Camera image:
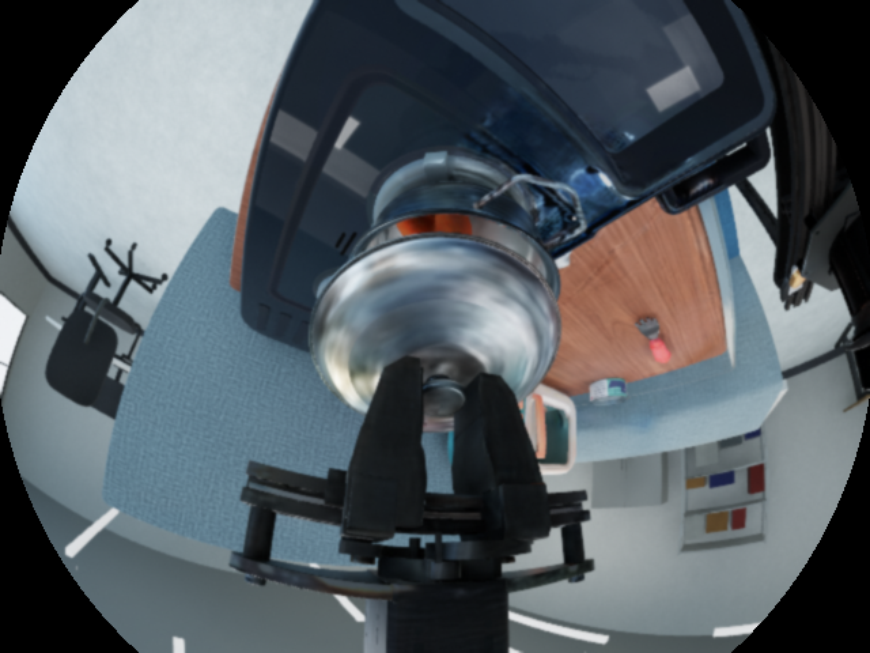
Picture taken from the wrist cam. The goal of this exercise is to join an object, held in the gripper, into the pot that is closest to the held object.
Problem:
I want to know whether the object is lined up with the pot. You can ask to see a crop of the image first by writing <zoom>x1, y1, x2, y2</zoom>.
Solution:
<zoom>300, 50, 710, 460</zoom>
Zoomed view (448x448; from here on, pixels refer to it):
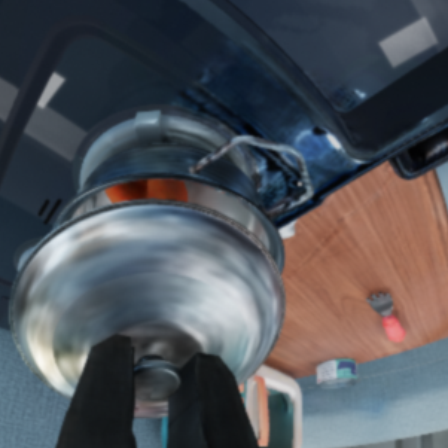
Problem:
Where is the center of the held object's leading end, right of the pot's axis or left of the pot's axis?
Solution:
Left
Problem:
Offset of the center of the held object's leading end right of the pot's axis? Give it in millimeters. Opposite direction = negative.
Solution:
-3.1
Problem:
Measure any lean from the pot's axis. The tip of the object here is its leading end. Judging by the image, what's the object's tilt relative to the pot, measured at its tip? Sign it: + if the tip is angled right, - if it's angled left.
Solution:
-8°
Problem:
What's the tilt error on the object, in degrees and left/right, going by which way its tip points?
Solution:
8° left
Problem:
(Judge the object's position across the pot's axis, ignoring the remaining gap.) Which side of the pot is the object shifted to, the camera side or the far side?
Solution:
The camera side, 13.5 mm.
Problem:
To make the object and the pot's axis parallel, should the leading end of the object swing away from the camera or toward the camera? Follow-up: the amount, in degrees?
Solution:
Toward, 25 degrees
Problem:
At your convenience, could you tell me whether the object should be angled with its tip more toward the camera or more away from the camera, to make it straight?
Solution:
Toward
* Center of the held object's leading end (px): [149, 332]
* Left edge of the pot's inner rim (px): [56, 255]
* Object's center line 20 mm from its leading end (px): [153, 377]
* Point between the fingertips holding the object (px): [153, 364]
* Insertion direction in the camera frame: [0.12, -0.87, 0.47]
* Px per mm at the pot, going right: 2.3
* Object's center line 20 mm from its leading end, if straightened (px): [142, 389]
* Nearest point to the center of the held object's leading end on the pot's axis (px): [156, 347]
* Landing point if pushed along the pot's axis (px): [160, 247]
